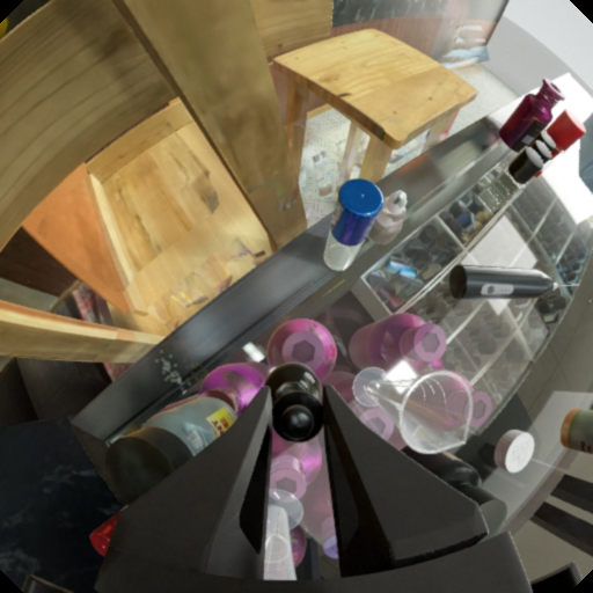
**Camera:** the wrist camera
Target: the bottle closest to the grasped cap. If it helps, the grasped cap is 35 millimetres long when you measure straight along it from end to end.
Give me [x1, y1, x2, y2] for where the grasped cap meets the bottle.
[240, 350, 360, 470]
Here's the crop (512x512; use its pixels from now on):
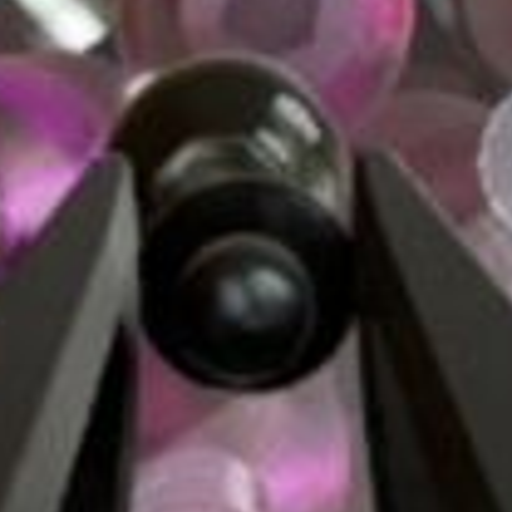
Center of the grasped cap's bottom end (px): [247, 274]
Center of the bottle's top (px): [218, 208]
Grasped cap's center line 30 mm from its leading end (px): [242, 314]
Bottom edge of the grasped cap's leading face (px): [247, 375]
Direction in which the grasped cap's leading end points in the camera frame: [0.02, 0.31, 0.95]
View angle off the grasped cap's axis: 6.3°

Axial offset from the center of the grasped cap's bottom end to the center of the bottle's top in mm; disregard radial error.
Unclear from nearly end-on: probably 16 to 31 mm. A side view would settle it.
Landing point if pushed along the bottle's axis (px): [248, 241]

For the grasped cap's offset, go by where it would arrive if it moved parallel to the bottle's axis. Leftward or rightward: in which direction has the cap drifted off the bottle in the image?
Rightward

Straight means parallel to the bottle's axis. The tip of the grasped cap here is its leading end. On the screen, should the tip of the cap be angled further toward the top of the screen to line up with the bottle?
Yes

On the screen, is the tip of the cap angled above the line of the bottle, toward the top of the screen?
No

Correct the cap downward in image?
No

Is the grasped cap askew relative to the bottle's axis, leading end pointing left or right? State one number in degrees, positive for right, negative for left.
0.5
